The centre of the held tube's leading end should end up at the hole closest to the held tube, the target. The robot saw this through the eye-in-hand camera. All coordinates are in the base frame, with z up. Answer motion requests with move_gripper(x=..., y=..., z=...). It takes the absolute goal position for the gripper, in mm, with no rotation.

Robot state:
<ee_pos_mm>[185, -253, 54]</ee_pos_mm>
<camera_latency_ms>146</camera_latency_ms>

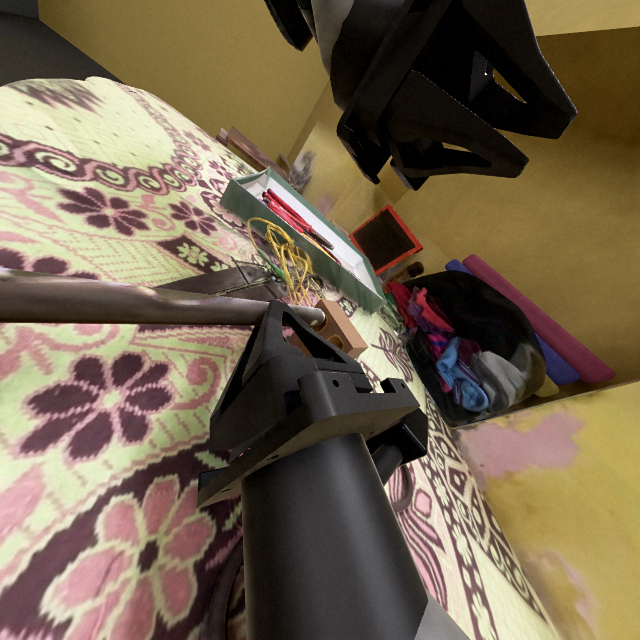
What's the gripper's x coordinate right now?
185
